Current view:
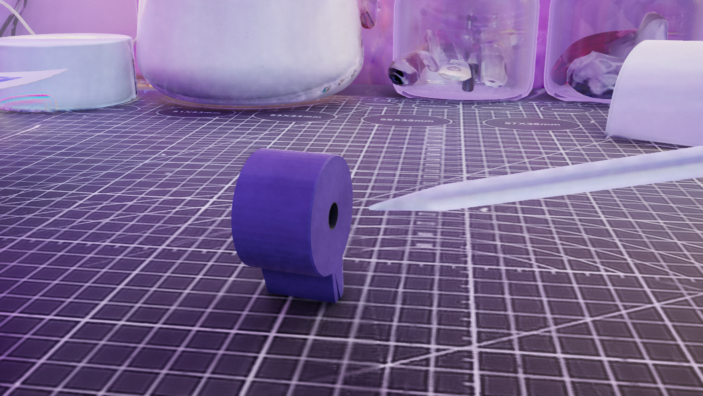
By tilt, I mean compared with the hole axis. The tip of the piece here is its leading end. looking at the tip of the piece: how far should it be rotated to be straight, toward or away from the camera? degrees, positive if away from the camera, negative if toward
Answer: -6°
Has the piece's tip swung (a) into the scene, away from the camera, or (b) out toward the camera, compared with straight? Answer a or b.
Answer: a
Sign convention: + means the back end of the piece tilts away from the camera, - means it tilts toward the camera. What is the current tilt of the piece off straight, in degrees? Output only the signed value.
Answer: -6
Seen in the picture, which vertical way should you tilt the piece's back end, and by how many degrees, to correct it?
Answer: Down, 13°
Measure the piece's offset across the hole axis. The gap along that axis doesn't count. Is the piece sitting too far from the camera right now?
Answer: No
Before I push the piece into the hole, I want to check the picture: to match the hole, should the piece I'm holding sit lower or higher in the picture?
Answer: lower
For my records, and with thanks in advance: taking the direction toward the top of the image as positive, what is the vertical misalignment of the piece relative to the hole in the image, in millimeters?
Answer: +3.0 mm
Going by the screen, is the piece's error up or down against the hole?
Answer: The error is up on the screen.
